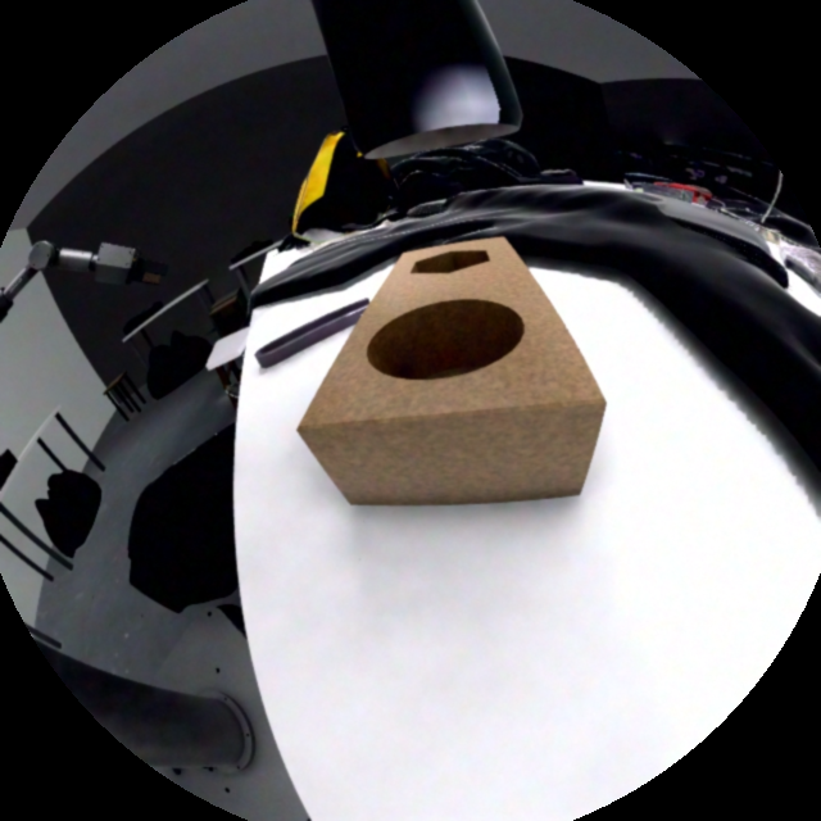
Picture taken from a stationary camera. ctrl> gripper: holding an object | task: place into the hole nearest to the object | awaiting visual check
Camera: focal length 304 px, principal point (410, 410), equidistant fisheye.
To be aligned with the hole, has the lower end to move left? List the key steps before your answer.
Lower end at (441, 140), hole at (443, 331)
Gap along the axis ≈ 49.0 mm
Pushed straight in, it lands at (477, 311)
Its miss has a component of 37.4 px right
Scale that way ≈ 3.58 px/mm
Offset = 37.4 / 3.58 = 10.4 mm
Final answer: yes

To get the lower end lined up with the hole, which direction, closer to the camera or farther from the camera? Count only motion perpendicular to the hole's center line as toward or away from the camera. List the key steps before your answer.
Lower end at (441, 140), hole at (443, 331)
Gap along the axis ≈ 49.0 mm
Pushed straight in, it lands at (477, 311)
Its miss has a component of 13.9 px farther from the camera
Scale that way ≈ 1.54 px/mm
Offset = 13.9 / 1.54 = 9.0 mm
Final answer: closer

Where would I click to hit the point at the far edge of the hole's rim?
(441, 301)

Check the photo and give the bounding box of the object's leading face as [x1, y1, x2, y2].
[361, 122, 522, 159]

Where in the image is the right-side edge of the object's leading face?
(519, 131)

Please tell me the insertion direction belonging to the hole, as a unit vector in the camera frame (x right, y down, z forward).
[0.25, 0.73, 0.64]

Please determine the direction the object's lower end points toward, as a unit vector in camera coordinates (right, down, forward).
[0.25, 0.72, 0.65]

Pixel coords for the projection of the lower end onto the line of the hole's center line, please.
(394, 144)

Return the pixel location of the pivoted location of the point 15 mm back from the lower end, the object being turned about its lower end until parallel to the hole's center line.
(426, 88)
